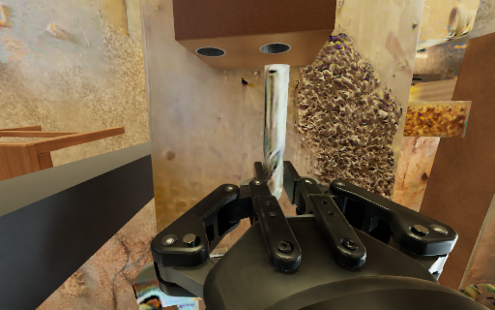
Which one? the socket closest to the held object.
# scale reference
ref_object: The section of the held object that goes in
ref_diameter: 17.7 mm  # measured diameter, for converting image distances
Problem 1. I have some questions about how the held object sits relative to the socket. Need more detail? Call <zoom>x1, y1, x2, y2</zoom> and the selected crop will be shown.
<zoom>220, 0, 370, 150</zoom>
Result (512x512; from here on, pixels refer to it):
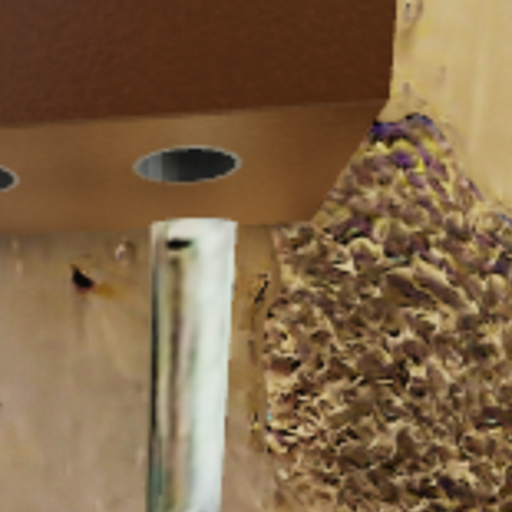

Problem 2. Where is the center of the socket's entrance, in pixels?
(186, 166)

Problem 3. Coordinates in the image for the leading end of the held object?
(193, 224)

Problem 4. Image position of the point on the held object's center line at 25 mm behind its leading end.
(188, 346)

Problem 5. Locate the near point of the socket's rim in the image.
(186, 148)

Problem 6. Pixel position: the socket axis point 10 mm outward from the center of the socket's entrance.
(185, 217)

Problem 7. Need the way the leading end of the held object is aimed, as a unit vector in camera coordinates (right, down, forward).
[0.00, -0.96, -0.30]

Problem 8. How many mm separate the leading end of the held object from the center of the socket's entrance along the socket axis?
11.3 mm

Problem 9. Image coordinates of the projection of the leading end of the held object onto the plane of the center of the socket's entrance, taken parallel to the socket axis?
(194, 167)

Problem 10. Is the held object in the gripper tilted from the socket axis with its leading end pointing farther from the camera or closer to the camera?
Closer

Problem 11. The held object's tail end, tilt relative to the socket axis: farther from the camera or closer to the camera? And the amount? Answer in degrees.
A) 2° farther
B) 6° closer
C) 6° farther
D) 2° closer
C

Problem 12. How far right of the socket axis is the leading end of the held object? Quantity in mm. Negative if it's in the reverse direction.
1.7

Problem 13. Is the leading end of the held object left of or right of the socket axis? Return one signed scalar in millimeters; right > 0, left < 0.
1.7

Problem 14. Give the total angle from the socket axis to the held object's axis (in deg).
6
